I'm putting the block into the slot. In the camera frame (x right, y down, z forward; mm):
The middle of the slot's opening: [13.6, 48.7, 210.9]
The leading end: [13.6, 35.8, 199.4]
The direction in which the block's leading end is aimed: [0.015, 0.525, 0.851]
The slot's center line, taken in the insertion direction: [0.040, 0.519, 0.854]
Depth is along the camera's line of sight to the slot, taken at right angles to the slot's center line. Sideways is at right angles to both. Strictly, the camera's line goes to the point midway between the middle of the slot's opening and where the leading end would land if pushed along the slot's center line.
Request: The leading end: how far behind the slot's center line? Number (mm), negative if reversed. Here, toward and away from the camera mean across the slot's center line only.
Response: 5
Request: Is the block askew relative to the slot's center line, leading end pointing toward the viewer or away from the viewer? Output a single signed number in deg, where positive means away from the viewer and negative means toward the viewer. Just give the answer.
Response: -1
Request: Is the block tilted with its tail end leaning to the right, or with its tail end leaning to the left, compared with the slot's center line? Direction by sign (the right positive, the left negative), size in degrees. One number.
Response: 1
